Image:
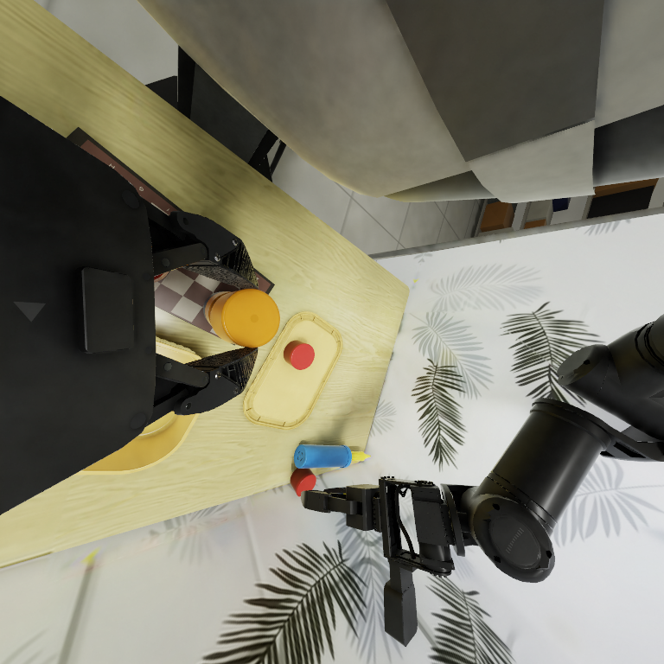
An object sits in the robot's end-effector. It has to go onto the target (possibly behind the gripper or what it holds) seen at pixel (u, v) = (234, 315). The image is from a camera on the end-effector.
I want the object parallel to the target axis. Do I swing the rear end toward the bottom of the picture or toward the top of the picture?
Down
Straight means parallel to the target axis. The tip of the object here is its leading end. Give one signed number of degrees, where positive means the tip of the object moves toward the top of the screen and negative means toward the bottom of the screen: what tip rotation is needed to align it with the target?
5.9
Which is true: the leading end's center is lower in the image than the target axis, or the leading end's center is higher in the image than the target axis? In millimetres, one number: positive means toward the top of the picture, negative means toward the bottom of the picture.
+1
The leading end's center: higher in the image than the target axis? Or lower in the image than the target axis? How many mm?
Higher, 1 mm
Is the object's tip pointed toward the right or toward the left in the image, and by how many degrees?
Toward the left, 7.3°
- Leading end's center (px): (239, 318)
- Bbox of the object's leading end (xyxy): [210, 292, 263, 343]
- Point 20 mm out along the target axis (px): (239, 317)
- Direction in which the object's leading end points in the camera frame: [-0.70, -0.06, 0.71]
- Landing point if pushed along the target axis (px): (231, 314)
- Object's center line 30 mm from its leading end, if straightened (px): (247, 322)
